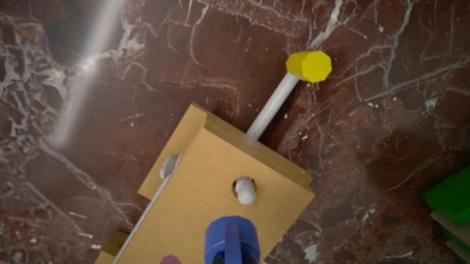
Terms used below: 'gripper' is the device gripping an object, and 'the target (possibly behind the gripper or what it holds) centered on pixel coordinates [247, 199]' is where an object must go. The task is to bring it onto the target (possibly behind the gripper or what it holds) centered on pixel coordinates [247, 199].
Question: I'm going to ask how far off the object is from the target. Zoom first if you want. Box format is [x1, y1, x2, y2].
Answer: [180, 154, 290, 264]
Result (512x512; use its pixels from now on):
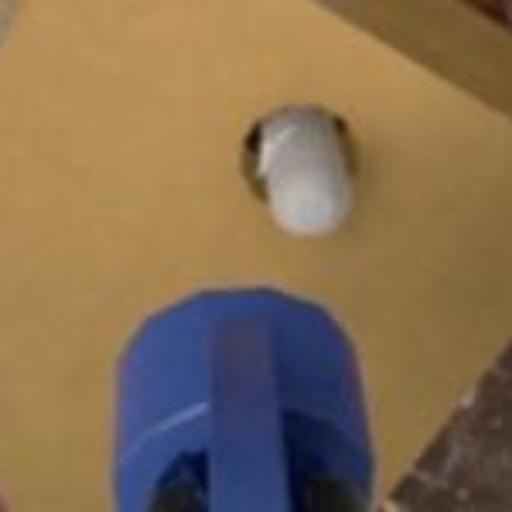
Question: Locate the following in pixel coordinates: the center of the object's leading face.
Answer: [237, 370]
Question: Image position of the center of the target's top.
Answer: [312, 212]
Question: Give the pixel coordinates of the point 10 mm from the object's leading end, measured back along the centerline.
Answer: [243, 468]
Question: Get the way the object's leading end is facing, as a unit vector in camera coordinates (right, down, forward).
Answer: [-0.06, -0.47, 0.88]
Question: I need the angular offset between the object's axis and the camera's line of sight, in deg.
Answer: 49 deg
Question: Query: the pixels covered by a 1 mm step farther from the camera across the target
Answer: 8.0
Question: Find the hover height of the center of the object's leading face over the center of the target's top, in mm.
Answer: 27 mm
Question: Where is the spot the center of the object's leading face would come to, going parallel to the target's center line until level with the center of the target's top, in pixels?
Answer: [228, 210]
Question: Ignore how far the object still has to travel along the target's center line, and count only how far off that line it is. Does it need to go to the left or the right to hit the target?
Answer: right
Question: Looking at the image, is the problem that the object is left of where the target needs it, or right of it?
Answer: It's left of it.
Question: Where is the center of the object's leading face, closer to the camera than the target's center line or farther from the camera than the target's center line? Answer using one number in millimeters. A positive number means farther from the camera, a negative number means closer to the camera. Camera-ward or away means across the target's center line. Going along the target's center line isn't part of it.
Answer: -2
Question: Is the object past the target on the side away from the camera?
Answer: No
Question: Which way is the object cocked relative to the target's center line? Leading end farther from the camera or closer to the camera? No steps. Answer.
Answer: Closer
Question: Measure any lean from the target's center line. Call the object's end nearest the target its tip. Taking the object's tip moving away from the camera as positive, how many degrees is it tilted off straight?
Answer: -12°
